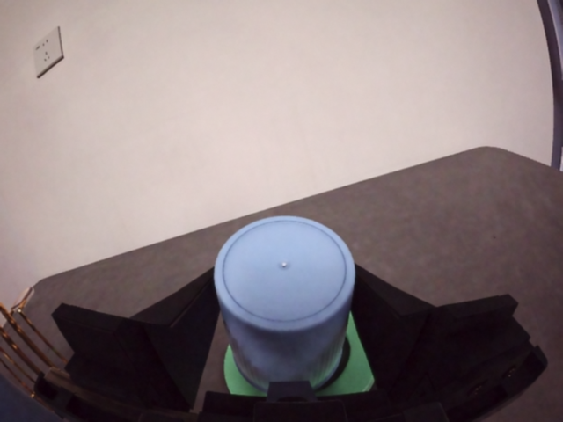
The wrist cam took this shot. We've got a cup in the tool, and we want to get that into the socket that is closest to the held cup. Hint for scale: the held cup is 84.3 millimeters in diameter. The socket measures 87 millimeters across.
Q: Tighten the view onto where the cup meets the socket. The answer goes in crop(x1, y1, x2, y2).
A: crop(110, 112, 420, 422)
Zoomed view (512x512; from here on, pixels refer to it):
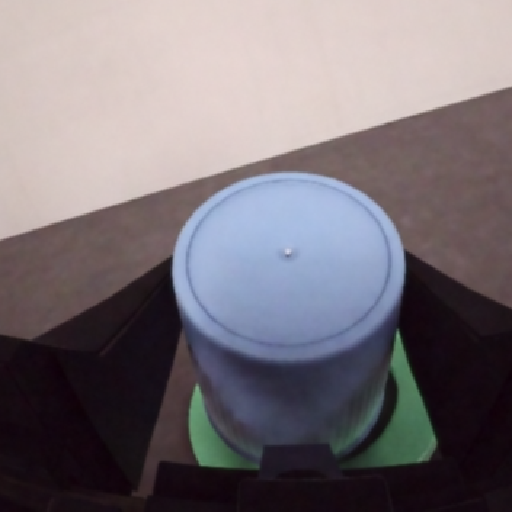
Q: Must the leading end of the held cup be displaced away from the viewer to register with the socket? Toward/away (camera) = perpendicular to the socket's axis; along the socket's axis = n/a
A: Yes
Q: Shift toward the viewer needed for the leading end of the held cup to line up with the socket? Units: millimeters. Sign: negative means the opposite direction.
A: -4.6
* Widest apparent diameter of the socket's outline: 171 px
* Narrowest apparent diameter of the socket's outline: 136 px
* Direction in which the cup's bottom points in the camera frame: [0.03, 0.75, 0.66]
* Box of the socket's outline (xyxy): [229, 330, 397, 470]
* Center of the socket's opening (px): (310, 393)
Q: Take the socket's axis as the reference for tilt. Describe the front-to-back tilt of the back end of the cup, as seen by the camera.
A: Leaning toward the camera
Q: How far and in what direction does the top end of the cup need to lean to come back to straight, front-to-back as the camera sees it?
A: 19° away from the camera
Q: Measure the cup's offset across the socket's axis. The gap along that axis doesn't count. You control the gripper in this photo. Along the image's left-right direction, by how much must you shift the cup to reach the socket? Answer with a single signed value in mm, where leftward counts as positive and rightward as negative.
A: -5.9 mm
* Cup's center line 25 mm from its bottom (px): (292, 366)
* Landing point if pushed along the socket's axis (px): (303, 404)
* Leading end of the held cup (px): (292, 383)
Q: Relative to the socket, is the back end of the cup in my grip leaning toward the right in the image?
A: Yes
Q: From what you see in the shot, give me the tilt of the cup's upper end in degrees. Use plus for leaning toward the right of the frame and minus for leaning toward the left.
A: 7°
